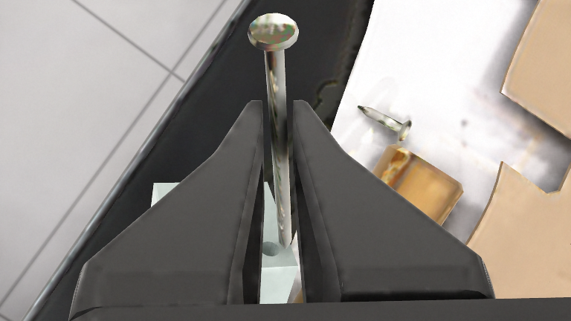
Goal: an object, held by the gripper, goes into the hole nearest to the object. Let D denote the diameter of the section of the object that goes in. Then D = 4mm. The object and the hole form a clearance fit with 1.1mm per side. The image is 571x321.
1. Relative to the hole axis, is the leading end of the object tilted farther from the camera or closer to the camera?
Farther

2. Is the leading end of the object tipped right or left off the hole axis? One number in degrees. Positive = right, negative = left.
10

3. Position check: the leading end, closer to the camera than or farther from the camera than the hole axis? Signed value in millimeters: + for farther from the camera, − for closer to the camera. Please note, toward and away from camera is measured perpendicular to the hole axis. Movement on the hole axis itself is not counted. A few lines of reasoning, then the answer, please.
Leading end at [285, 247], hole at [269, 248]
Gap along the axis ≈ 0.6 mm
Pushed straight in, it lands at [285, 249]
Its miss has a component of 4.0 px farther from the camera
Scale that way ≈ 2.31 px/mm
Offset = 4.0 / 2.31 = 1.7 mm
=> 1.7
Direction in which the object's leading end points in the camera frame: [0.03, 0.60, 0.80]
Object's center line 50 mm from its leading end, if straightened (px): [326, 112]
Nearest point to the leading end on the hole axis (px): [270, 247]
